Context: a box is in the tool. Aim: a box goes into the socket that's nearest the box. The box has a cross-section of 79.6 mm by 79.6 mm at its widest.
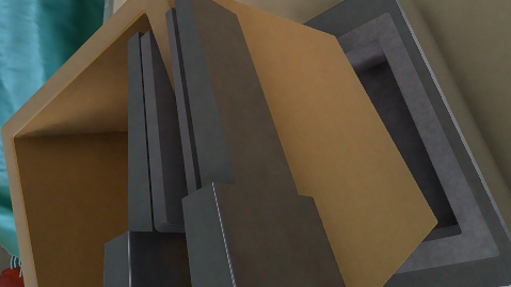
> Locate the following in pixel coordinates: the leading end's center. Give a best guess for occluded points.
(301, 161)

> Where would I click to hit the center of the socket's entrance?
(328, 157)

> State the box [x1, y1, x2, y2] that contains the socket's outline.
[239, 37, 462, 271]

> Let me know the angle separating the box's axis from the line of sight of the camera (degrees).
28.9°

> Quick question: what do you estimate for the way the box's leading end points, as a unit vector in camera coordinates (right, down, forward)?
[0.59, 0.10, 0.80]

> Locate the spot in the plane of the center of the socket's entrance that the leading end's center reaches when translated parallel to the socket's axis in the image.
(320, 160)

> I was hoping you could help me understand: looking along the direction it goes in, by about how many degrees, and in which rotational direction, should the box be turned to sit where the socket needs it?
6.2° clockwise

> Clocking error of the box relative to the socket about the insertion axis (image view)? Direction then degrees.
CCW 6.2 deg

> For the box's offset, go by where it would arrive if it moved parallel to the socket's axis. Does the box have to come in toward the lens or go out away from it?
in

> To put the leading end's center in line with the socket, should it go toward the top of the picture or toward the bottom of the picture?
up

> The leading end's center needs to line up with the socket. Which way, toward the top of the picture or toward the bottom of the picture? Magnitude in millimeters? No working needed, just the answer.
up, 1.3 mm

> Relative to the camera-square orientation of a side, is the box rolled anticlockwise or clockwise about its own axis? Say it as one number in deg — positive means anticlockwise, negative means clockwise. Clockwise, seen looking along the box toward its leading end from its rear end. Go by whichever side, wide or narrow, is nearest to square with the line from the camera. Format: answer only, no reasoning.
+12.3

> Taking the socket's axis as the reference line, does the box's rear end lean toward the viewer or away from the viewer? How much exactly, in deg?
toward, 1.0°

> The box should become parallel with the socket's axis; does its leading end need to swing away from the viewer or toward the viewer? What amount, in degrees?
toward, 1.0°

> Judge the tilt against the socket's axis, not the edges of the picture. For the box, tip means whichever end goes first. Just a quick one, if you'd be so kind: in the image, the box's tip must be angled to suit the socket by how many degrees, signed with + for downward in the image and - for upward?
+4.6°

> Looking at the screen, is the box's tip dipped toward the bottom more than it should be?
No
